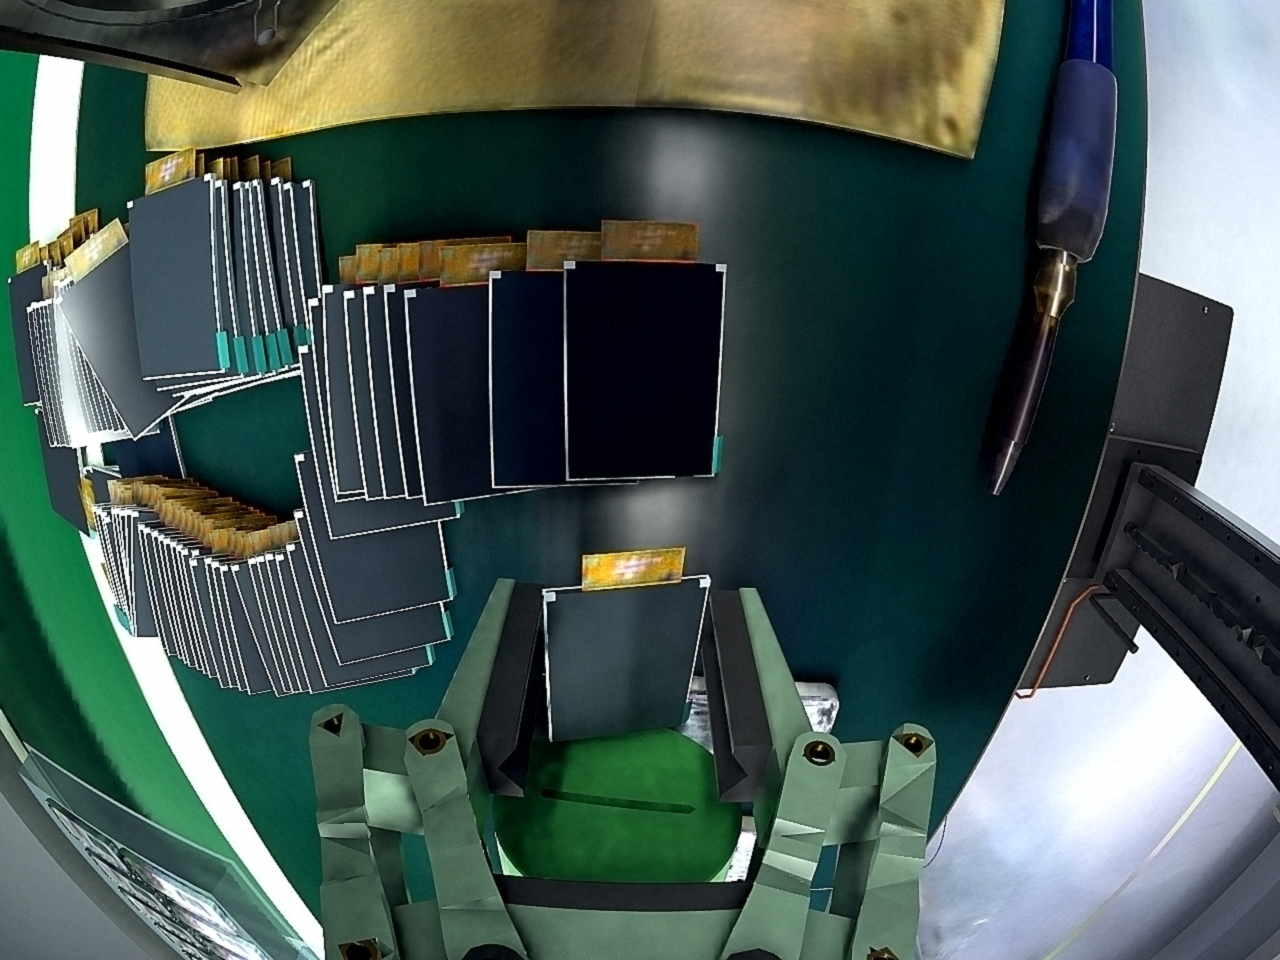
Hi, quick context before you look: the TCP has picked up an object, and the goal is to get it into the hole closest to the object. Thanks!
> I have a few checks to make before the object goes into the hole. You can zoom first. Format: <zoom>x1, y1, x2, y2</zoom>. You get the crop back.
<zoom>400, 470, 800, 870</zoom>
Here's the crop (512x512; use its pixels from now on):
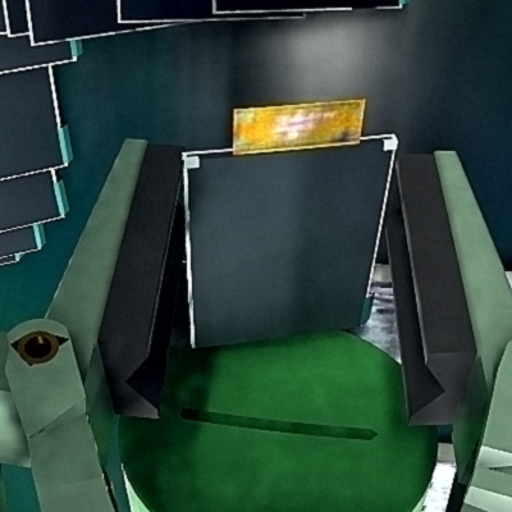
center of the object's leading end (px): (282, 336)
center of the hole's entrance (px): (278, 426)
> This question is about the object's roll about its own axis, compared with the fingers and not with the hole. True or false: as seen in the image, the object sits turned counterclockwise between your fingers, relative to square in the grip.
True
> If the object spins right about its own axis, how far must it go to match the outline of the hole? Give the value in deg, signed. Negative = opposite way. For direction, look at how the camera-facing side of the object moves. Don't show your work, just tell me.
-19
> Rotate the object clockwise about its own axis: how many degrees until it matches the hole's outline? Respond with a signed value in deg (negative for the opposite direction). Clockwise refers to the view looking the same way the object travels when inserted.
19
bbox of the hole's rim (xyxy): [180, 409, 378, 439]
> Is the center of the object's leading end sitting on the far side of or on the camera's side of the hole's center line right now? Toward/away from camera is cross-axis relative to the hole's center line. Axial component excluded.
far side
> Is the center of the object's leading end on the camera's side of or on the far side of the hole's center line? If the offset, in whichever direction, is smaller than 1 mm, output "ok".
far side
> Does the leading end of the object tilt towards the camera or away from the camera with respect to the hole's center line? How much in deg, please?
7° away
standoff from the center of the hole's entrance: 6.3 mm
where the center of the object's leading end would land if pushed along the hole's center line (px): (281, 352)
